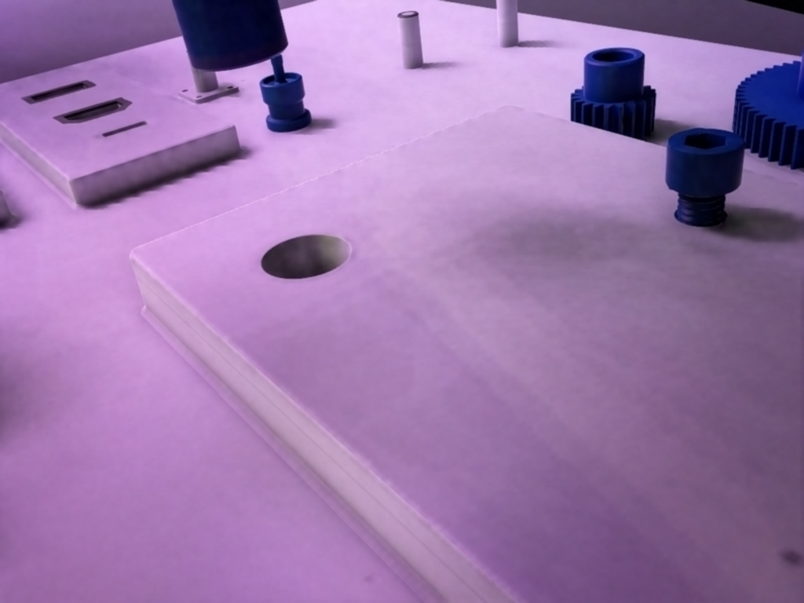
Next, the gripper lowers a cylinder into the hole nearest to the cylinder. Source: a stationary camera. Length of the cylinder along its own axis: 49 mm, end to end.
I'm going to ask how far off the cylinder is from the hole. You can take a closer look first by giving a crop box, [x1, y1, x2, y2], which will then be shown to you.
[20, 0, 440, 420]
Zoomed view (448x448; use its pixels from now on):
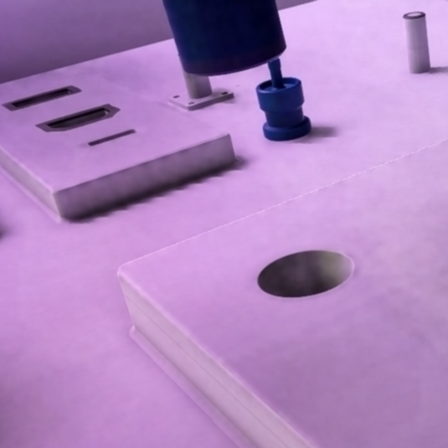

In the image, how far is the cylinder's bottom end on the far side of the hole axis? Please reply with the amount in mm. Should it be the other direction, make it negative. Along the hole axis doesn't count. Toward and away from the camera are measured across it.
-1

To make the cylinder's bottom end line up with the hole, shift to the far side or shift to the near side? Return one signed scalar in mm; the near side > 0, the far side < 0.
-1

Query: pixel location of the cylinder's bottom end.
(236, 60)

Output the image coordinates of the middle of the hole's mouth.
(305, 272)

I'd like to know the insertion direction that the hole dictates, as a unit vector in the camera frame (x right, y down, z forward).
[0.11, 0.84, 0.53]

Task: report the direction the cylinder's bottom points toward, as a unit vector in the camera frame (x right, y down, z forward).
[0.17, 0.84, 0.52]

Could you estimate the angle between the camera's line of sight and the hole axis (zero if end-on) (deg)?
63°

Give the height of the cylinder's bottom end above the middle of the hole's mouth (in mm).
38 mm

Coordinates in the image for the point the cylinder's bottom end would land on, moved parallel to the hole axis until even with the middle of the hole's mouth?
(283, 280)

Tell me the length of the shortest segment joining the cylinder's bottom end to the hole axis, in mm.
4 mm
